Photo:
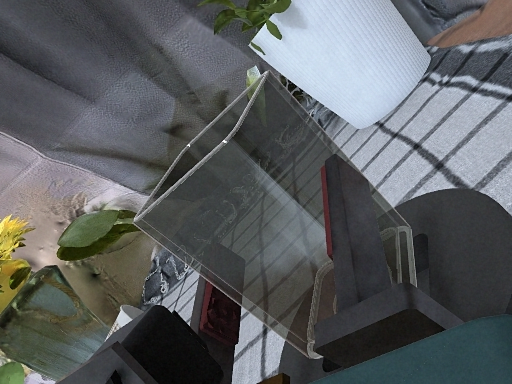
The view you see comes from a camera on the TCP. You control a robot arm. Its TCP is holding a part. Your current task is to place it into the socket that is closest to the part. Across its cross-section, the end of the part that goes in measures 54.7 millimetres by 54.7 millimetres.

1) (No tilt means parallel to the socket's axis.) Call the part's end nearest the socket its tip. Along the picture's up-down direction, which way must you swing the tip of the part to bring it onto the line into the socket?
Upward
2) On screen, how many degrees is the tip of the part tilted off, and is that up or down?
2°, down
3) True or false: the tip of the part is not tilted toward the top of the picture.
True
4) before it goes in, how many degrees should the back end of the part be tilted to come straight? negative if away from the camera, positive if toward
-4°
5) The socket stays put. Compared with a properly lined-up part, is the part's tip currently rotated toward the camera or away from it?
The tip is rotated 4° away from the camera.
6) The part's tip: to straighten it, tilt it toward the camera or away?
Toward, by 4°.
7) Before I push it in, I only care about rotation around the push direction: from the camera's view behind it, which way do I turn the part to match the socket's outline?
Clockwise
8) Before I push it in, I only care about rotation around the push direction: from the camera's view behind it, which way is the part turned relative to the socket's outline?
Counterclockwise
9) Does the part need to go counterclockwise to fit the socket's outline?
No
